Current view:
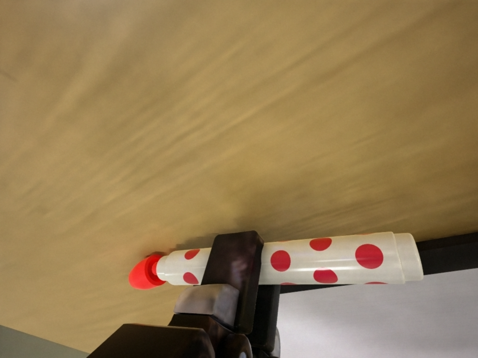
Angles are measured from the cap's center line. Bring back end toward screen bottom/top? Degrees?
Toward screen top, 14°
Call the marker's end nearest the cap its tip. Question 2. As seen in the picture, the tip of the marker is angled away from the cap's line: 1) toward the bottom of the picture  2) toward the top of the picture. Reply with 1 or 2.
2
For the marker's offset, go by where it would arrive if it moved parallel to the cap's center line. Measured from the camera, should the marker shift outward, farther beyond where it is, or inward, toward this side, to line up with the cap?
Outward
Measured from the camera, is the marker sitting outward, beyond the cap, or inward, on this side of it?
Inward
